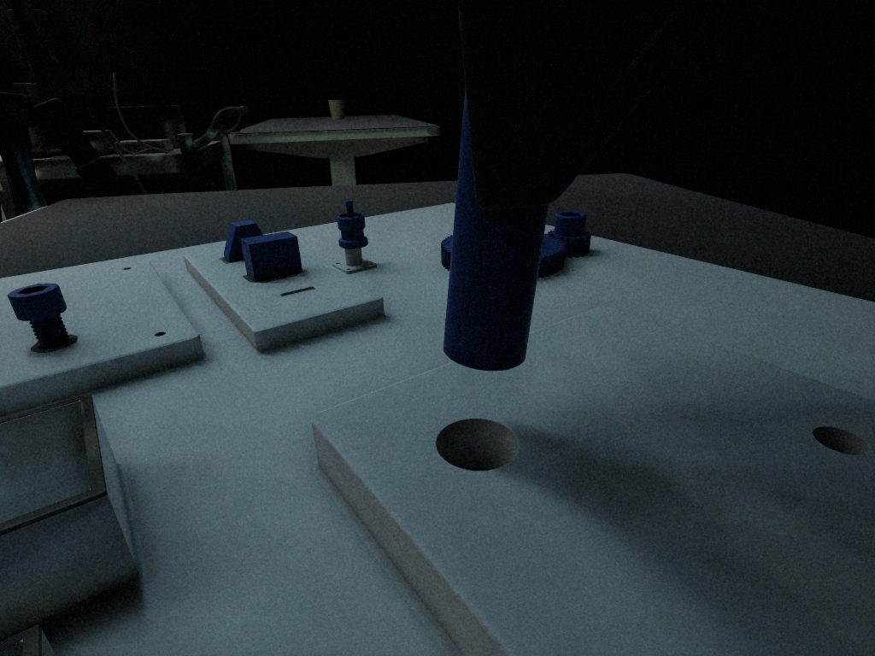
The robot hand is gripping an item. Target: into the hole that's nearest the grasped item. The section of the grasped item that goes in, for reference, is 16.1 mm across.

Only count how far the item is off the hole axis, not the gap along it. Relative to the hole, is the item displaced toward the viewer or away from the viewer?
Away from the viewer

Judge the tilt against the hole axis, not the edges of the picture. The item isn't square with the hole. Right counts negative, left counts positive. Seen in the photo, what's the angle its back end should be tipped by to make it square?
5°

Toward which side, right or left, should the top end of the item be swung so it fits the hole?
left

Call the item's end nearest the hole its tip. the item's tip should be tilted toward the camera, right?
no

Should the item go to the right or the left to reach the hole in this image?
The left

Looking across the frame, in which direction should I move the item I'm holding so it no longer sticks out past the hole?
To the left.

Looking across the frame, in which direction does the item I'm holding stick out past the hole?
To the right.
